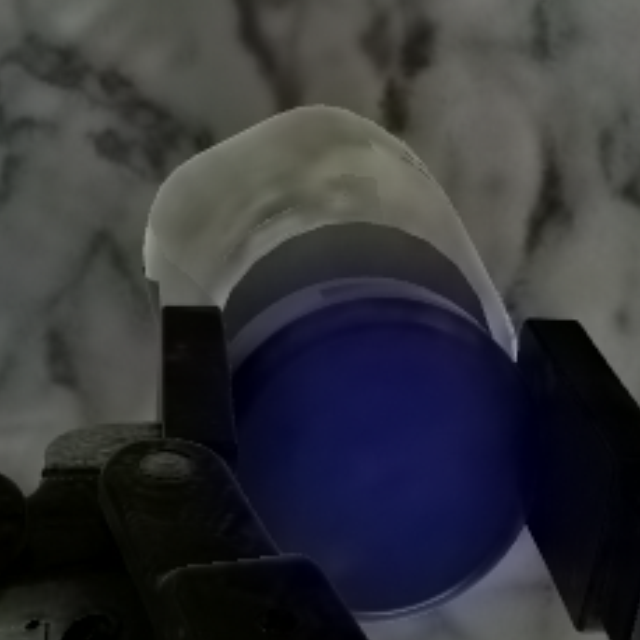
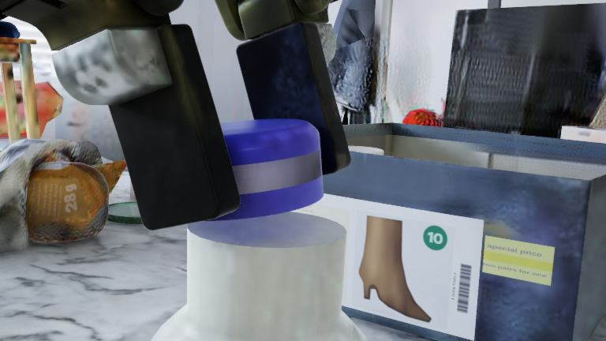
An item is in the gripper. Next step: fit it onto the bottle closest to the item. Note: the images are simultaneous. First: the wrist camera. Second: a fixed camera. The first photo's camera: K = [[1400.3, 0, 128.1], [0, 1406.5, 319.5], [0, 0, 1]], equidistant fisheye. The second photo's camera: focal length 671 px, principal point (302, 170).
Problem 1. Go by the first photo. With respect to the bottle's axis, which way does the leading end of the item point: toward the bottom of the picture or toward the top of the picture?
up
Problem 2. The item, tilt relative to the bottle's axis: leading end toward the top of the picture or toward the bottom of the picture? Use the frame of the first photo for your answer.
up
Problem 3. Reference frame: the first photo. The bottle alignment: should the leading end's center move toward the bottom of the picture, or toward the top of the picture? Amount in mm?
up, 8 mm
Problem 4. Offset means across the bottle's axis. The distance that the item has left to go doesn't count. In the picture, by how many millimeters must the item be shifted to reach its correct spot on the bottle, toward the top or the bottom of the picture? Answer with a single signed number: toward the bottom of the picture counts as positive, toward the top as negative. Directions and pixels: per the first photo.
-8 mm
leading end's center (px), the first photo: (357, 429)
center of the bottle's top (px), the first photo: (353, 363)
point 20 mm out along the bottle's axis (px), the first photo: (366, 384)
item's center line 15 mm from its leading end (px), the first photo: (376, 466)
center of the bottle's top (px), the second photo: (267, 226)
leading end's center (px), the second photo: (240, 202)
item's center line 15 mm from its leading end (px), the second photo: (233, 138)
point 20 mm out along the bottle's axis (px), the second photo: (272, 138)
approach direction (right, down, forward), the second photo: [-0.05, 0.99, 0.15]
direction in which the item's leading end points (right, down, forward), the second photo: [0.09, 0.98, 0.16]
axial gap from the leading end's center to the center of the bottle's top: 4 mm
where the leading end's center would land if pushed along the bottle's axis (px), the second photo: (239, 221)
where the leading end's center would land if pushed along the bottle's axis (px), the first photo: (354, 423)
